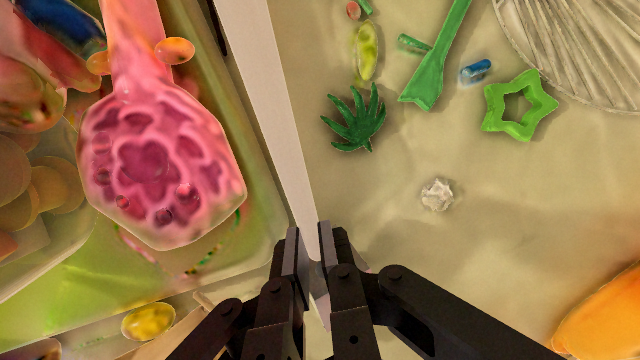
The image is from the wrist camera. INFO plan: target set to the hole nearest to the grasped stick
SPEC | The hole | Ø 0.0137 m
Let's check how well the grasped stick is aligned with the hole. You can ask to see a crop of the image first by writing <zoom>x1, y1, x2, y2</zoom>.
<zoom>280, 210, 380, 310</zoom>
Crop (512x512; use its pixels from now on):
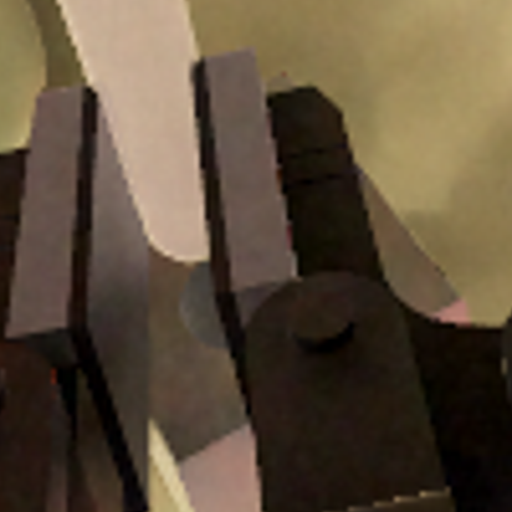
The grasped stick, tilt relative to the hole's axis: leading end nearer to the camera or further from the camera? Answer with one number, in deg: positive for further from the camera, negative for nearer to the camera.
-11.9
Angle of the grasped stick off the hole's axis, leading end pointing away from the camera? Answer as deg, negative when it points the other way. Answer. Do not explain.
-11.9
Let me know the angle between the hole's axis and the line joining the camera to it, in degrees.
35.1
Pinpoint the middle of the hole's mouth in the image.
(238, 297)
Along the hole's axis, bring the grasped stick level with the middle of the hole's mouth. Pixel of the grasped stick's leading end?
(222, 317)
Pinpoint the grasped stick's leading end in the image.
(200, 248)
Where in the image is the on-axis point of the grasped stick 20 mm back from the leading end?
(155, 102)
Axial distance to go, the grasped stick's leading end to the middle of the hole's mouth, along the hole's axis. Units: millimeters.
13.3 mm
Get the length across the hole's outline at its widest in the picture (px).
118
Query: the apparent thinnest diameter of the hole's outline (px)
101
